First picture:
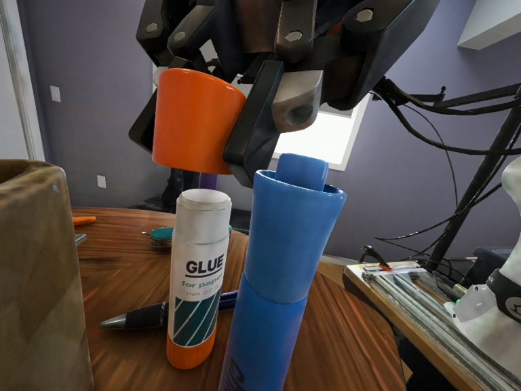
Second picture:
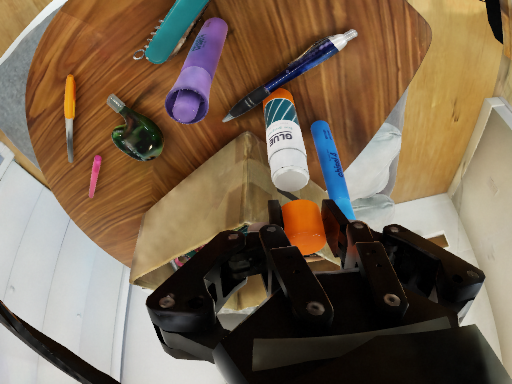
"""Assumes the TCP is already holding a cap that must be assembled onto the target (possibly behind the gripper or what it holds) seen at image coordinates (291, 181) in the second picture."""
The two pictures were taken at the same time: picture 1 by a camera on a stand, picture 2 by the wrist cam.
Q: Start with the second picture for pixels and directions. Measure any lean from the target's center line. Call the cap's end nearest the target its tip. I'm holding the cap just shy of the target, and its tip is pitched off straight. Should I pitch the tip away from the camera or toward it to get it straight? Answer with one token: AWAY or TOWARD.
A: TOWARD

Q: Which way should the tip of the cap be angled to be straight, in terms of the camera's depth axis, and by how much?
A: Toward the camera, 4°

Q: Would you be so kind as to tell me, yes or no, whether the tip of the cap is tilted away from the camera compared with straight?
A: Yes

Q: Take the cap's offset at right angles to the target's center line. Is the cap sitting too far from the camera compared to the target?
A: Yes

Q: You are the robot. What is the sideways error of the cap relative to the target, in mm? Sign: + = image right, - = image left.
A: +2 mm

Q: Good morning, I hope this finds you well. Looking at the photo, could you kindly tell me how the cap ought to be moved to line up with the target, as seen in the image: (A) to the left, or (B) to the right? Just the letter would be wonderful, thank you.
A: A
